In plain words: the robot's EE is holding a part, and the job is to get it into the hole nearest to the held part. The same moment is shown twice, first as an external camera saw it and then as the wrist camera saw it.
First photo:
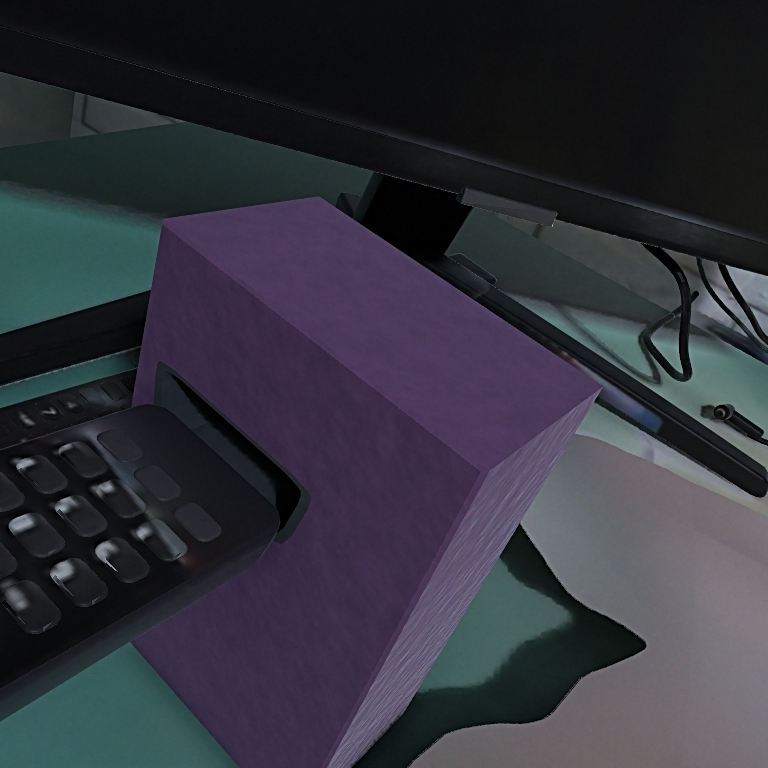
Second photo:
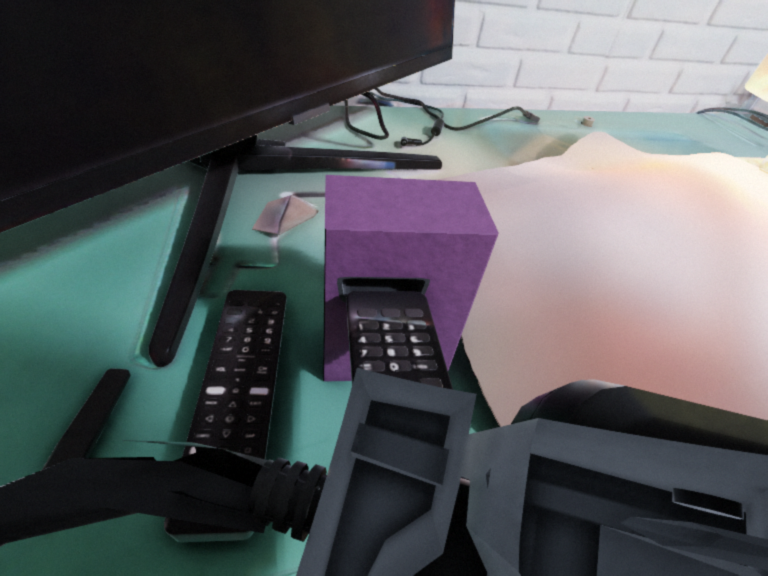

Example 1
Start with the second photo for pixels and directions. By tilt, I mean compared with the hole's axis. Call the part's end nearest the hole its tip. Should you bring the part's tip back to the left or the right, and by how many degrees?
The right, 2°
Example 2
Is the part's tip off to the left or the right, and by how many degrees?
The left, 2°
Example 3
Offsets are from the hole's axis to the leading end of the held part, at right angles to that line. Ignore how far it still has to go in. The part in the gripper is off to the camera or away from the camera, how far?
Away from the camera, 6.0 mm.
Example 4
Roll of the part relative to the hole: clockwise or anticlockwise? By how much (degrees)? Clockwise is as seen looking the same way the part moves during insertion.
1° clockwise
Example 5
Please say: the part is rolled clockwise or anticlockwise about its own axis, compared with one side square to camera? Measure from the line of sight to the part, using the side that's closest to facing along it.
clockwise
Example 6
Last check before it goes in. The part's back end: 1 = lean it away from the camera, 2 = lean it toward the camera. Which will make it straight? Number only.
1
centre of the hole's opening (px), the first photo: (222, 454)
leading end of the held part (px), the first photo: (213, 480)
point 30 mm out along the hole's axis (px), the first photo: (109, 507)
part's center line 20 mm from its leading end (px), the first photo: (143, 512)
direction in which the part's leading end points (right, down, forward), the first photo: [0.57, -0.24, 0.79]
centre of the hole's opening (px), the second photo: (382, 290)
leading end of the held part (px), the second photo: (384, 300)
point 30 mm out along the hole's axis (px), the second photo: (387, 331)
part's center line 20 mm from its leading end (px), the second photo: (389, 325)
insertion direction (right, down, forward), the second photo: [-0.09, -0.70, 0.71]
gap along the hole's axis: 2.4 mm
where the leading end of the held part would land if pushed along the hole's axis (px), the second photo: (384, 297)
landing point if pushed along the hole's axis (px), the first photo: (221, 476)
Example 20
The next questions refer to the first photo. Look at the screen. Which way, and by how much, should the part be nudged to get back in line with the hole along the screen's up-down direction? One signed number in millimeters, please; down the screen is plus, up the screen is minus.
-4.5 mm
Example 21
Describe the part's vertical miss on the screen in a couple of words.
Too far down
